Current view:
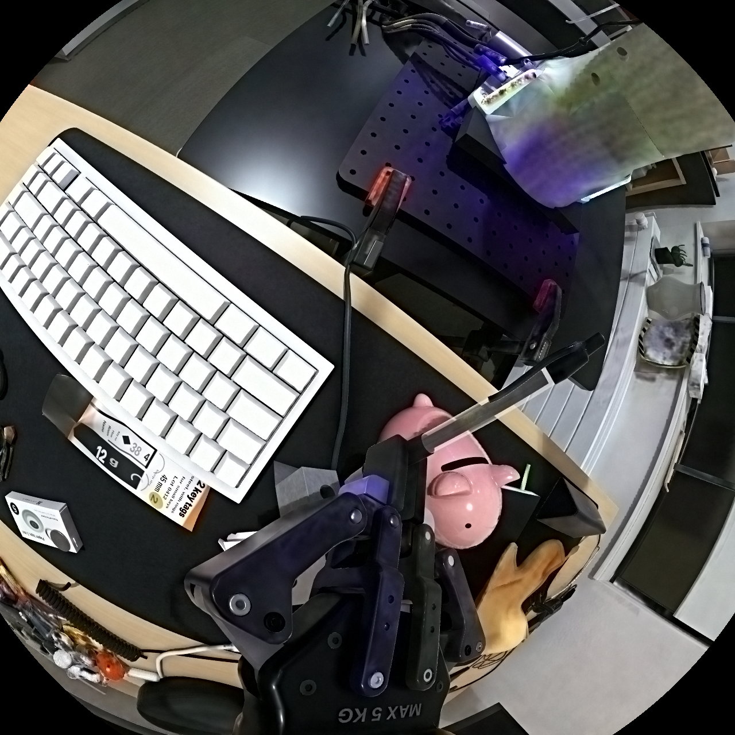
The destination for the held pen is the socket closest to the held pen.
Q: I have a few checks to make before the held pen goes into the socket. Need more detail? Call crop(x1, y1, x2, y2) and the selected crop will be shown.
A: crop(290, 440, 390, 540)
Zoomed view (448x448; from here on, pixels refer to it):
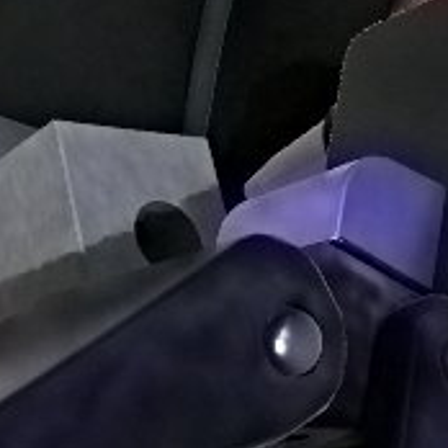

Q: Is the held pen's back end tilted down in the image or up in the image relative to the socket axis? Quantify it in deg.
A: down, 5 degrees

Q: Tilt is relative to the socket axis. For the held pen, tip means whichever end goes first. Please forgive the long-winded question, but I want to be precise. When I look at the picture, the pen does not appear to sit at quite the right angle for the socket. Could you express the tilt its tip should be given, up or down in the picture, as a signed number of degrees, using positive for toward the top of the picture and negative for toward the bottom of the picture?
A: -5°

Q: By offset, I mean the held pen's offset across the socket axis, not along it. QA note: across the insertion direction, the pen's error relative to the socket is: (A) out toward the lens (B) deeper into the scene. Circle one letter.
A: B

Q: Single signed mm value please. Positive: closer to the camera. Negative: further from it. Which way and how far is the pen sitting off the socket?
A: -2.3
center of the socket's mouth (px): (169, 239)
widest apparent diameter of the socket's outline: 85 px
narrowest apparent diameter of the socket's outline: 59 px
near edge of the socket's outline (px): (142, 254)
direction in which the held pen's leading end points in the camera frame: [-0.71, 0.53, 0.47]

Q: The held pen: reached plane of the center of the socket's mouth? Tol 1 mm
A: no
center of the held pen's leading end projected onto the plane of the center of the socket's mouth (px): (182, 236)
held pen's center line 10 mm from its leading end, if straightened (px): (308, 161)
